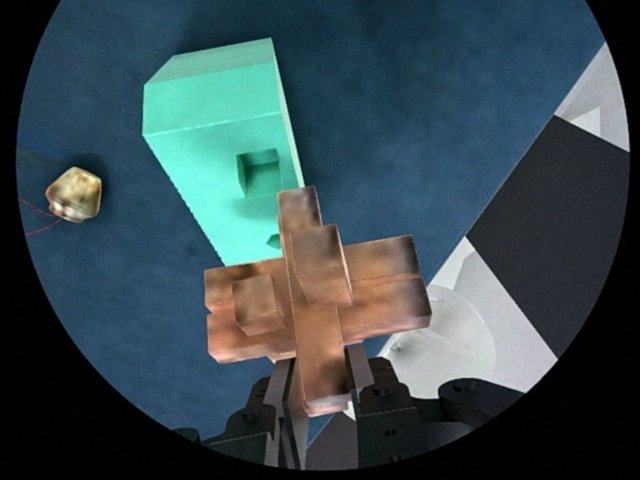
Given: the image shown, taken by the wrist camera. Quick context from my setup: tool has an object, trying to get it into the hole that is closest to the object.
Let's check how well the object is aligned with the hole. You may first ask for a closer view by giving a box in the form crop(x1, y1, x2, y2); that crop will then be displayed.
crop(80, 90, 470, 480)
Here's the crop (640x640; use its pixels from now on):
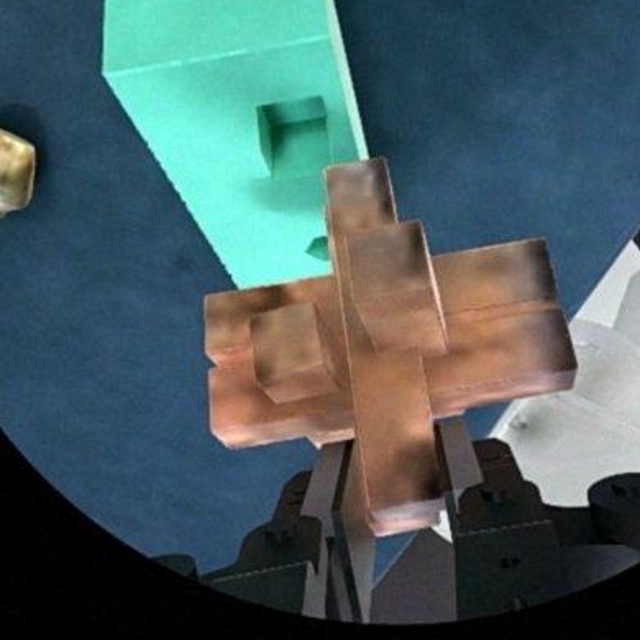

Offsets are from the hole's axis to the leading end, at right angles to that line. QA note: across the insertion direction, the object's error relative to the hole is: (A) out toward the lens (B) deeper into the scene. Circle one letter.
B

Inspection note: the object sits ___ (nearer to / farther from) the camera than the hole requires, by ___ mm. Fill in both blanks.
Farther from, 10 mm

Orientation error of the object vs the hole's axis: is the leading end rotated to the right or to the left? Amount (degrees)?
1° left

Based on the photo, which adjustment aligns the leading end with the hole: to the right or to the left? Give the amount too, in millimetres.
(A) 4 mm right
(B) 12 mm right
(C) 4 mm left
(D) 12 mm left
D

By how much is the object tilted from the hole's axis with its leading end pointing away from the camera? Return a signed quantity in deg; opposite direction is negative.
1

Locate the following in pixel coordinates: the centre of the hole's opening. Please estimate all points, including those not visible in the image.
[296, 141]

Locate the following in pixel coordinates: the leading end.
[356, 195]

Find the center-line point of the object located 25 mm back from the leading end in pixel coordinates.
[371, 292]

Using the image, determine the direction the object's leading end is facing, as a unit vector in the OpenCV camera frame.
[-0.14, -0.87, 0.48]

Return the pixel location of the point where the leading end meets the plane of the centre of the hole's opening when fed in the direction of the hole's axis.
[352, 159]

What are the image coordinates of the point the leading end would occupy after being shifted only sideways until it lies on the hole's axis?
[299, 177]

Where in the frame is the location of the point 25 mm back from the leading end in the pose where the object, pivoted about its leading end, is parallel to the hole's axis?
[370, 293]
